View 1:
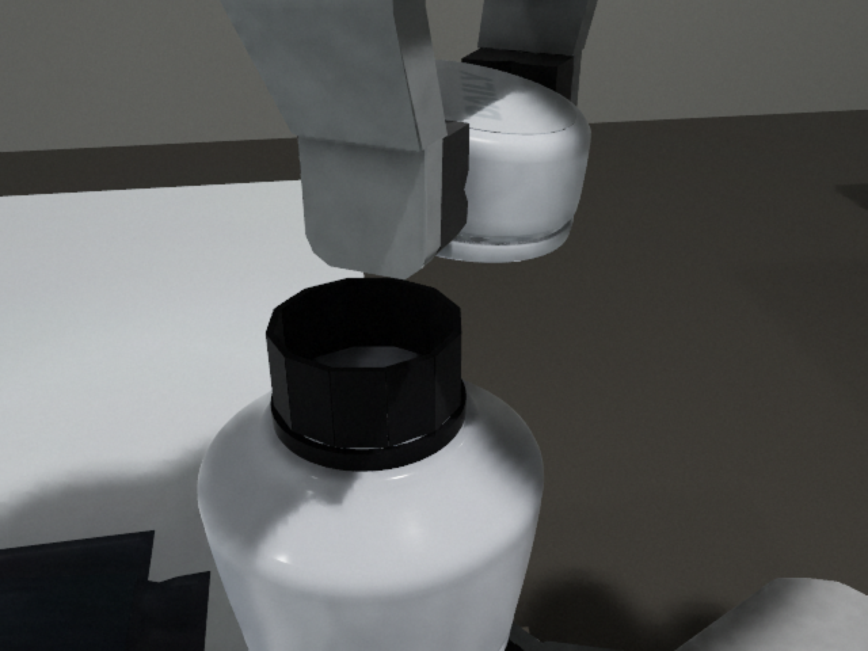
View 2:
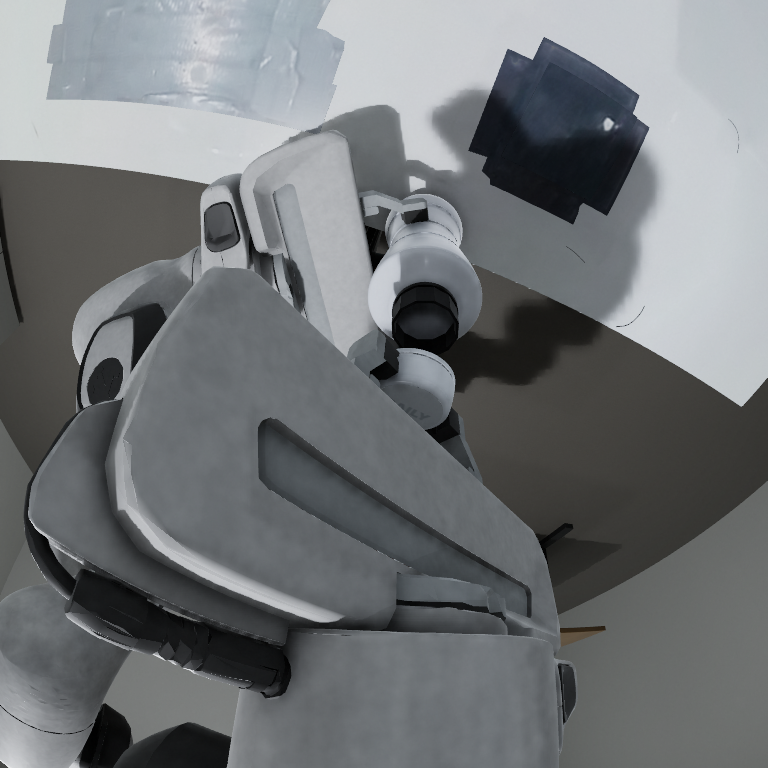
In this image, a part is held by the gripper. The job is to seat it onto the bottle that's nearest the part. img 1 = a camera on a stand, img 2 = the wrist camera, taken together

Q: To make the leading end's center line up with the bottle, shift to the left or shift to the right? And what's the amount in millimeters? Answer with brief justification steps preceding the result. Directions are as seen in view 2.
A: Leading end at [413, 377], bottle at [425, 330]
Gap along the axis ≈ 20.5 mm
Pushed straight on, it lands at [414, 352]
Its miss has a component of 10.1 px to the left
Scale that way ≈ 1.95 px/mm
Offset = 10.1 / 1.95 = 5.2 mm
Answer: 5.2 mm right
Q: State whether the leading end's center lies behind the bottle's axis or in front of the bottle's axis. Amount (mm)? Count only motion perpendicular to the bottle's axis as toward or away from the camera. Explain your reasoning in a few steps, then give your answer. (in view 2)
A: View 2: leading end at [413, 377], bottle at [425, 330]
View 1: leading end at [450, 204], bottle at [365, 319]
Let g be the gap along the axis, d the offset away from view 2's camera, and s the offset to the right in view 2
s ≈ -5.2 mm
In view 2 it looks 22.9 mm out along the axis: 0.54 g + 0.84 d + 0.02 s = 22.9
In view 1 it looks 18.4 mm out along the axis: 0.88 g + 0.2 d + 0.44 s = 18.4
Solving: g = 20.2 mm, d = 14.4 mm
Answer: 14.4 mm behind
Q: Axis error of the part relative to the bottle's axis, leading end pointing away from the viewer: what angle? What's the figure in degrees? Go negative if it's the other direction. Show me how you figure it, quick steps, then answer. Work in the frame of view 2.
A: If it were straight, the part would be seen about 40° from end-on
It's seen about 48° from end-on
Its rear end leans 48 - 40 = 8° away from the viewer, so its leading end points toward the viewer
Answer: -8
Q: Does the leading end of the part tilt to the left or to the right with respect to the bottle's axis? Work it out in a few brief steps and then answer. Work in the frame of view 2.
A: Leading end at [413, 377]
10 mm back along its center line: [410, 393]
If it were straight, that would be at [413, 391]
The difference has a component of 2.9 px to the left
At about 2.15 px/mm, that's 2.9 / 2.15 = 1.3 mm
Its rear end leans asin(1.3 / 10) = 7° that way, so its leading end points to the right
Answer: right
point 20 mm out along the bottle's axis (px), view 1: [359, 213]
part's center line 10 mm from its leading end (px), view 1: [462, 147]
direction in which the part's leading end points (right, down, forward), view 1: [-0.18, 0.83, 0.53]
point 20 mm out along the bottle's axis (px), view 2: [425, 353]
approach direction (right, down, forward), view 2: [0.08, -0.65, 0.75]
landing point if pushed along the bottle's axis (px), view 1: [450, 312]
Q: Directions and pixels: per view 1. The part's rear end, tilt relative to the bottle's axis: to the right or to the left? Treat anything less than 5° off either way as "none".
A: right
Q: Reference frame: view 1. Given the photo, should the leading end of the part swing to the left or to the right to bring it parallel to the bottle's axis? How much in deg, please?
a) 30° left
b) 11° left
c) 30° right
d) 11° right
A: d
